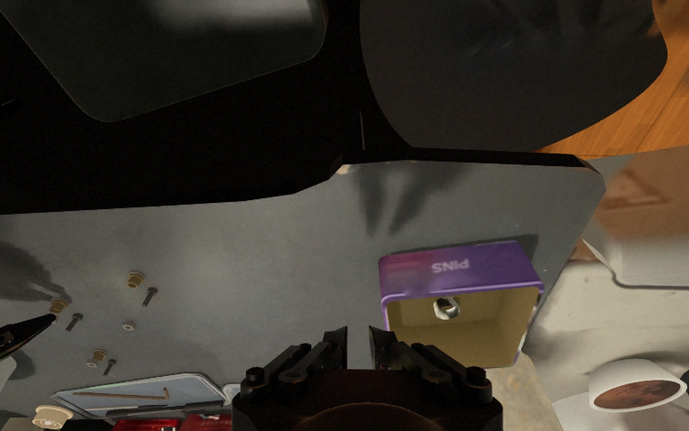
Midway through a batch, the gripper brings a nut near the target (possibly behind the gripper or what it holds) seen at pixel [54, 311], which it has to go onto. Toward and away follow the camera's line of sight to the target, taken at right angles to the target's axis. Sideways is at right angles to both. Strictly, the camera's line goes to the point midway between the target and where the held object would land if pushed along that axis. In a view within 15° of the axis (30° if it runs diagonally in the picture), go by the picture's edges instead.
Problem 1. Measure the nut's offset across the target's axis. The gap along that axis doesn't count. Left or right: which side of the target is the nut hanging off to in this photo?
right
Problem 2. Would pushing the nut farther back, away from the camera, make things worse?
No
